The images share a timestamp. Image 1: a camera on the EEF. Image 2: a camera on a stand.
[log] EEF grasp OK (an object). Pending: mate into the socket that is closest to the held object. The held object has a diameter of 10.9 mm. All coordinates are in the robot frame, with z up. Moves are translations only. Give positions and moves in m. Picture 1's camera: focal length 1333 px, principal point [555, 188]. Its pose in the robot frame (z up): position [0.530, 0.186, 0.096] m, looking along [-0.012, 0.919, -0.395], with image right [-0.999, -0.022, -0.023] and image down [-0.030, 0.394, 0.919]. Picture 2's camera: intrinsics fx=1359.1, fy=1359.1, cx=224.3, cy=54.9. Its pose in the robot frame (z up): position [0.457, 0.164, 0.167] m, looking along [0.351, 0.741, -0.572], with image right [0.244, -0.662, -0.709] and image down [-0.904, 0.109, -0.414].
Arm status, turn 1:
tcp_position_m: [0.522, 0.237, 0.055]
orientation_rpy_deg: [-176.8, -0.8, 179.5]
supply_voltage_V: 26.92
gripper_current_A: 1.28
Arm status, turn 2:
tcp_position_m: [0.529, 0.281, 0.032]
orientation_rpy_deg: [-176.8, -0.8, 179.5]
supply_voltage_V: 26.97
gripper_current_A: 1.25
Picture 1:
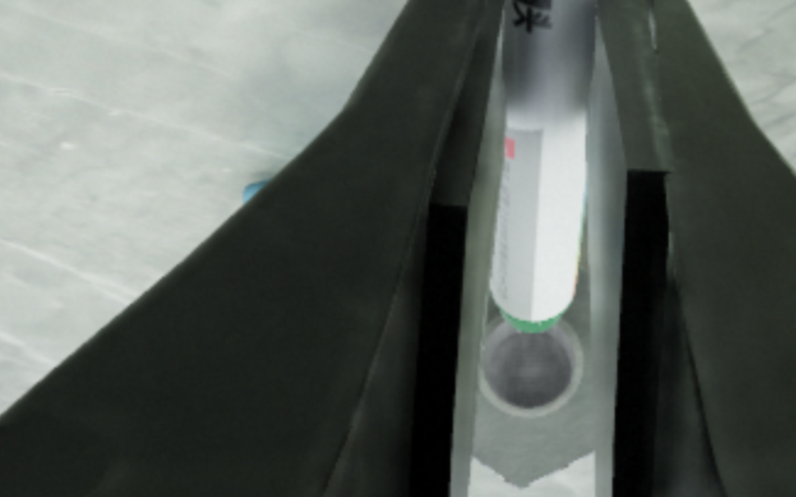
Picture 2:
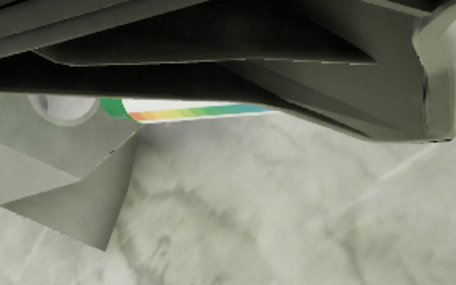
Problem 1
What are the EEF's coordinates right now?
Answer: [0.529, 0.281, 0.032]
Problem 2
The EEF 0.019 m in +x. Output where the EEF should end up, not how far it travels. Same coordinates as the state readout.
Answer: [0.548, 0.281, 0.032]
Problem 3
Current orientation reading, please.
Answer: [-176.8, -0.8, 179.5]
